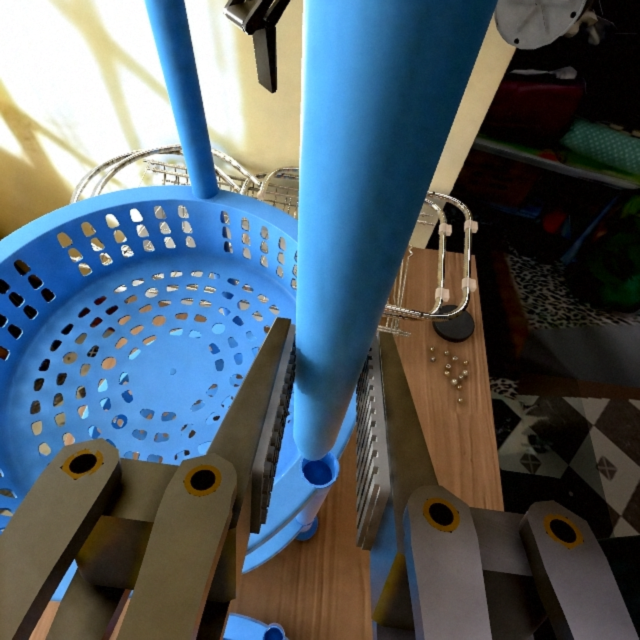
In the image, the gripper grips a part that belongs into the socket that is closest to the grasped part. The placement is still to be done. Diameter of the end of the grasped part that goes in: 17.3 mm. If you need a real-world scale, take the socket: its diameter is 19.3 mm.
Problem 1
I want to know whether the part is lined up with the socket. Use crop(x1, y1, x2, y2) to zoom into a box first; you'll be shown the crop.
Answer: crop(250, 390, 350, 490)
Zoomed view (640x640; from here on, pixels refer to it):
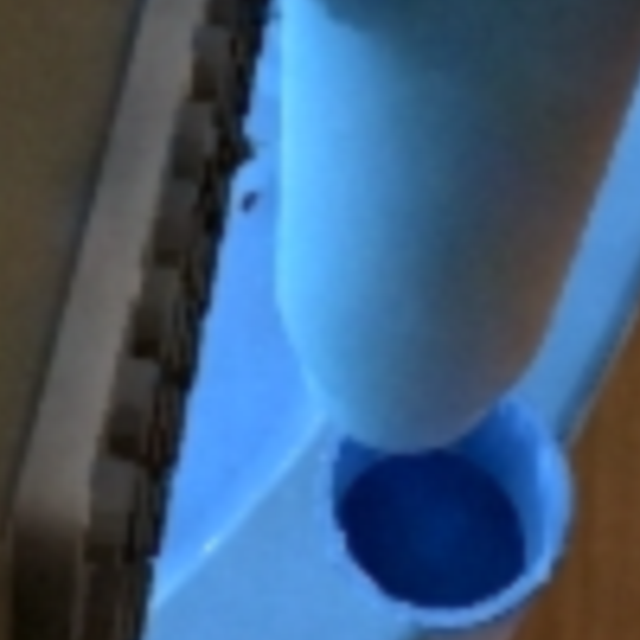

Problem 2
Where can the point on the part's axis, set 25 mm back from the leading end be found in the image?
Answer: [421, 257]

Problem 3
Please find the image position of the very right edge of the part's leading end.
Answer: [508, 349]

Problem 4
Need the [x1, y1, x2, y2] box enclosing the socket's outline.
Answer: [334, 381, 553, 610]

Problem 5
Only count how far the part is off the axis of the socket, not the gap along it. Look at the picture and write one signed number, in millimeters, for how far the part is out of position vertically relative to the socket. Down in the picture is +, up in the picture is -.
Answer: -6.8 mm

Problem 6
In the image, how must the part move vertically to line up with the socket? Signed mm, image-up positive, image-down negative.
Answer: -6.8 mm

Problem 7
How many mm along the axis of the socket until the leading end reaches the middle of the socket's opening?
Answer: Hard to tell from nearly end-on: about 18 to 43 mm. A look from the side would help.

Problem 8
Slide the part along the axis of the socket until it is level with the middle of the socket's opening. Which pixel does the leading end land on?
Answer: [391, 412]

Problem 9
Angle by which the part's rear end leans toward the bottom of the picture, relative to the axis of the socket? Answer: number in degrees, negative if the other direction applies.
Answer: -0.2

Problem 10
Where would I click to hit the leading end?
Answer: [404, 347]

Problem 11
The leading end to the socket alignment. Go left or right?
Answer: right

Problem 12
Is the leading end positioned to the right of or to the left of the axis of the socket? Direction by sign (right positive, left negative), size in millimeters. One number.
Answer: -4.8

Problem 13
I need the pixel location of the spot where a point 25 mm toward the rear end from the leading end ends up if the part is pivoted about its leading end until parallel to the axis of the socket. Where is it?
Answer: [422, 258]

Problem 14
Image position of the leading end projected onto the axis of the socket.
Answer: [462, 433]

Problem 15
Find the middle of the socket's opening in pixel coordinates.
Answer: [444, 492]
